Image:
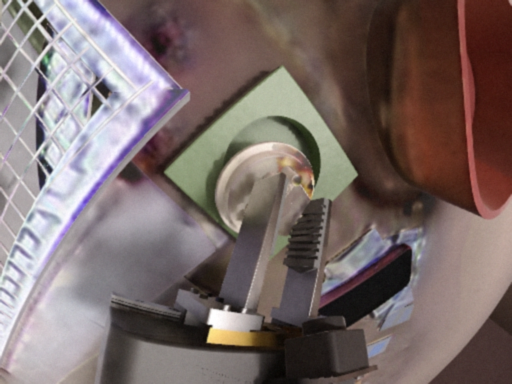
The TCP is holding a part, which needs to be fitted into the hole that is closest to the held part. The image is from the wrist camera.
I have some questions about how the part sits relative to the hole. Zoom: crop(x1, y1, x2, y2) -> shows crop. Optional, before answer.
crop(160, 60, 410, 310)
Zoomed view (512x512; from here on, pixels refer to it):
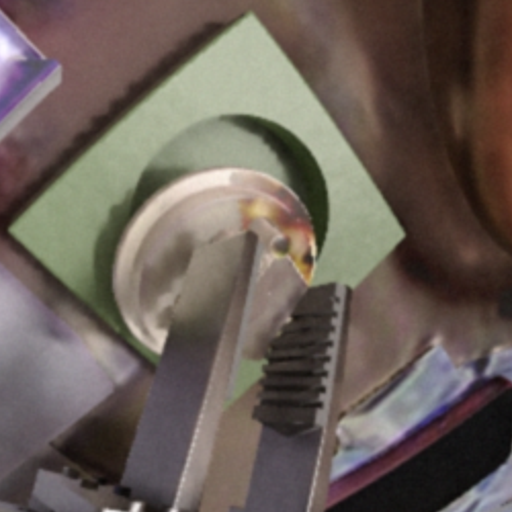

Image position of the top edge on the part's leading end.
(223, 165)

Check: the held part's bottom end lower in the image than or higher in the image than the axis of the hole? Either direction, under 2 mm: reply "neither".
Lower

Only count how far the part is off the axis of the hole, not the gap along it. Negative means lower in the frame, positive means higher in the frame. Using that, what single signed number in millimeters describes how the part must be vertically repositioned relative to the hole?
+13 mm

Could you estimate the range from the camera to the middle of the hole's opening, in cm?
16.5 cm

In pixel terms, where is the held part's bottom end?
(217, 268)

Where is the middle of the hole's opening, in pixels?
(236, 221)

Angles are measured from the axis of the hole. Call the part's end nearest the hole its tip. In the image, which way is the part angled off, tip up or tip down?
Tip up

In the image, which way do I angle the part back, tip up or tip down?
Tip down

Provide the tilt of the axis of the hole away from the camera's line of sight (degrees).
23

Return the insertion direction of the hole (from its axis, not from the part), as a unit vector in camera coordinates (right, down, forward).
[-0.26, -0.30, 0.92]

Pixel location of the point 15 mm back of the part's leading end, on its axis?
(234, 289)

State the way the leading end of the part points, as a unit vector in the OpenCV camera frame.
[-0.31, -0.42, 0.85]

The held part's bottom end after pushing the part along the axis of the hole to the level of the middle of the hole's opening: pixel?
(210, 262)

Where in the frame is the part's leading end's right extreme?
(308, 258)

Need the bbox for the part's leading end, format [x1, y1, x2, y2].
[112, 165, 309, 356]
